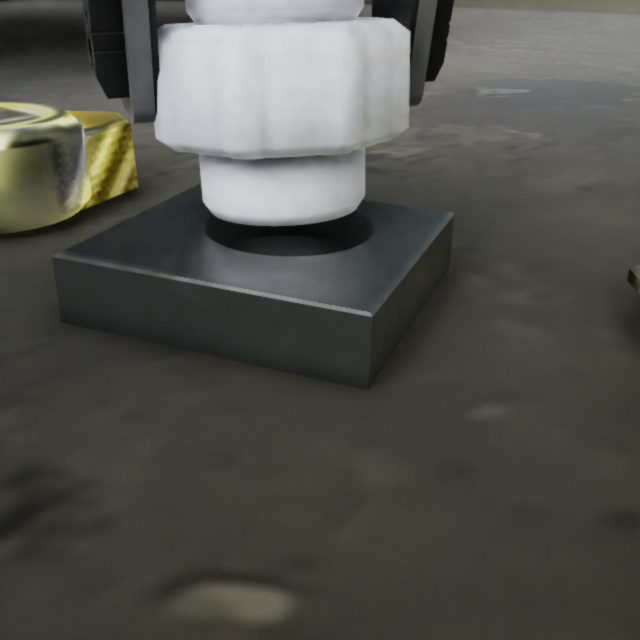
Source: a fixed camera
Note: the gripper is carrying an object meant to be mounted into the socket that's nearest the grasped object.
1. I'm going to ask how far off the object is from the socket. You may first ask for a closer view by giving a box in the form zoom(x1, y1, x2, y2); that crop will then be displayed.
zoom(120, 0, 510, 390)
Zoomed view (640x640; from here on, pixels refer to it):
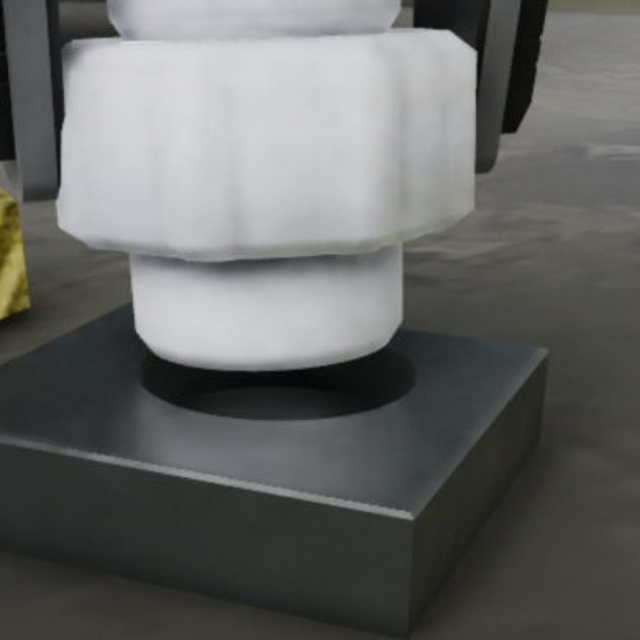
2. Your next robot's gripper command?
Tilt the object's top 3° to the right and 3° nearer to the camera, pivoting on its lower end. Move the object 1 mm to the right and 4 mm nearer to the camera. Then guide it straight in.
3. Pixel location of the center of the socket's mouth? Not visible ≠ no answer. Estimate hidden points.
(278, 370)
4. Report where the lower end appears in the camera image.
(270, 338)
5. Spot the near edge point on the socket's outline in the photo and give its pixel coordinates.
(278, 420)
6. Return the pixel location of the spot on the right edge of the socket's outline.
(416, 371)
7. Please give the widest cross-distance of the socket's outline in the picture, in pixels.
280
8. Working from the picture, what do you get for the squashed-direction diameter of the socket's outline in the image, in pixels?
91
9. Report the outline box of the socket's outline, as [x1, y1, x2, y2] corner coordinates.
[137, 329, 416, 420]
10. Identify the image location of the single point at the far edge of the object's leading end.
(271, 309)
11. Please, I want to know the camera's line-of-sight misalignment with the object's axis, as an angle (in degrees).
76
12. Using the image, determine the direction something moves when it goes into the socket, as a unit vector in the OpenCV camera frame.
[-0.02, 0.90, 0.43]
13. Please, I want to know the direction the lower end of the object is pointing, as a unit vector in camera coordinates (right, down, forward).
[0.03, 0.92, 0.38]
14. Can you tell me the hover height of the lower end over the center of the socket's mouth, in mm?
4
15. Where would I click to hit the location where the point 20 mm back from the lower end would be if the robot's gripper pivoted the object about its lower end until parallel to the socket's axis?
(270, 214)
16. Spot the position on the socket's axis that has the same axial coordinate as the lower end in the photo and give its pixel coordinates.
(278, 346)
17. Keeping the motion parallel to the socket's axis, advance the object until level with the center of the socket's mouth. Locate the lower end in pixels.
(270, 362)
